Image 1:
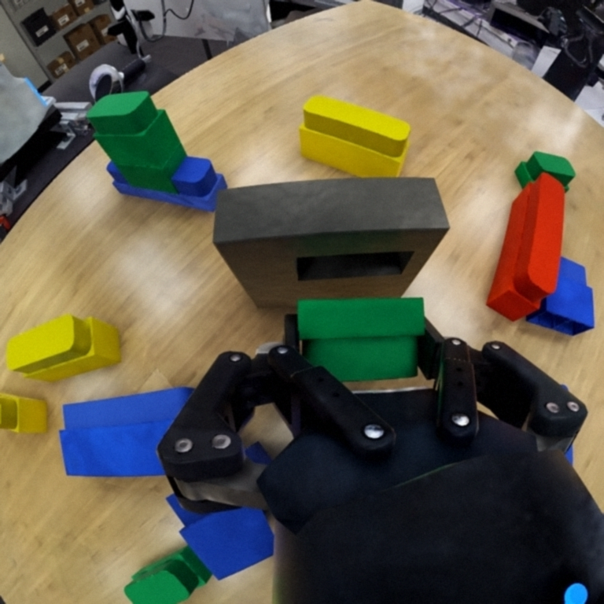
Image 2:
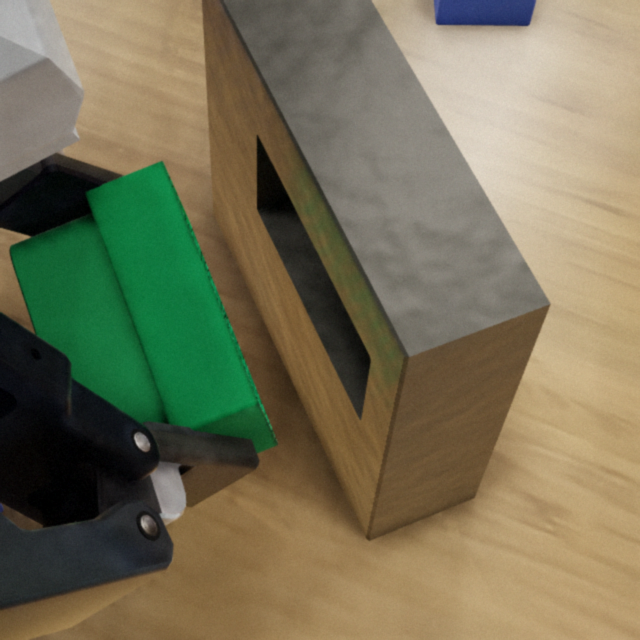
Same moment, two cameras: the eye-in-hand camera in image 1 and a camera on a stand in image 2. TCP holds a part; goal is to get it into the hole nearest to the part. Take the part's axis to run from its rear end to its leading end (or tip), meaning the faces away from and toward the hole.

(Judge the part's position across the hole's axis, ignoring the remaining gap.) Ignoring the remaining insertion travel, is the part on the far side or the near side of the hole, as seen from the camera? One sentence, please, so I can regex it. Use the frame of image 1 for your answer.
It is on the near side.
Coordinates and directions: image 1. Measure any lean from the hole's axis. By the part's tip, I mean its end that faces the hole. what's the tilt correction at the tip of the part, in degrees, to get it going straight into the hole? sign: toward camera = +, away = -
-10°
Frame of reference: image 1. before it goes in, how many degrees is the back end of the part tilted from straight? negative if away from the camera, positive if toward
-10°
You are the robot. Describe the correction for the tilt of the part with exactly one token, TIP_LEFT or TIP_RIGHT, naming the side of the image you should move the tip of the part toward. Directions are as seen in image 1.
TIP_LEFT
